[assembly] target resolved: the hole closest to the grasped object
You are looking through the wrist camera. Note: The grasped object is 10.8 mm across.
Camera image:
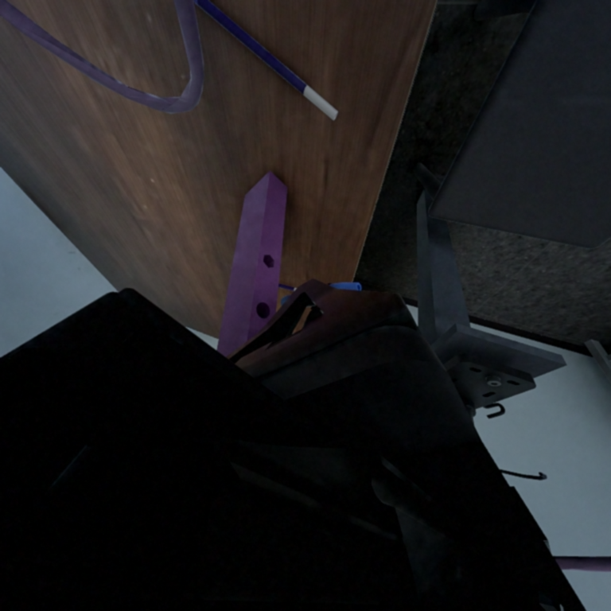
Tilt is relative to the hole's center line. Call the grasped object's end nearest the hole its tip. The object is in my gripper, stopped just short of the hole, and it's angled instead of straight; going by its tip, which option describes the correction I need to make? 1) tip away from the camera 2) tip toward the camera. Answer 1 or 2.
2
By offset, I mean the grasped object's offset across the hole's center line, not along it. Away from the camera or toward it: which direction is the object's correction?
Toward the camera.
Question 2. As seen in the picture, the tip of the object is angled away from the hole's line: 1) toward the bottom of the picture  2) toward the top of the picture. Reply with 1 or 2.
2
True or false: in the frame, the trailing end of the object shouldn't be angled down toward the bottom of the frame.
True
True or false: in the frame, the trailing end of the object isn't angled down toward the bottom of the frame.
False
